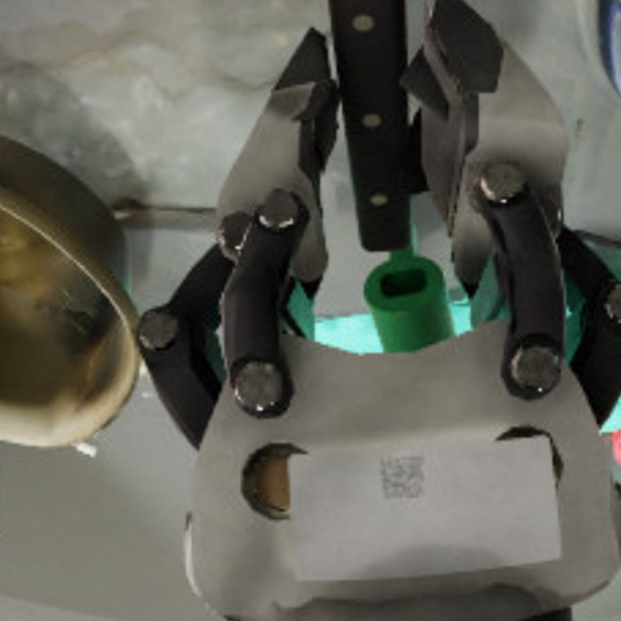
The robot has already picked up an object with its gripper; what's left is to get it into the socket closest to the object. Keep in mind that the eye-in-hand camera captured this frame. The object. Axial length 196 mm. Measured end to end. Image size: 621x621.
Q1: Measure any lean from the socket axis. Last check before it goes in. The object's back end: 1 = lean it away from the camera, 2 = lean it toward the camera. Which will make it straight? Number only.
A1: 1
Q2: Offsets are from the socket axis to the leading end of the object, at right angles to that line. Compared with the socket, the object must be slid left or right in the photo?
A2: Right
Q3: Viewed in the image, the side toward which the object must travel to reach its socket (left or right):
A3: Right
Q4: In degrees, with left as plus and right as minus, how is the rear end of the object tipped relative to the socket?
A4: -6°
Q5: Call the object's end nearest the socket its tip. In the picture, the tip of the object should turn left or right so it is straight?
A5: right
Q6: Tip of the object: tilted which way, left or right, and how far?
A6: 6° to the left
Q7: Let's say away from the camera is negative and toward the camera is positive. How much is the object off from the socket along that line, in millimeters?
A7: +8 mm
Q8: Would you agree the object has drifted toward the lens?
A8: Yes
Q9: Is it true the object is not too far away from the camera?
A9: Yes
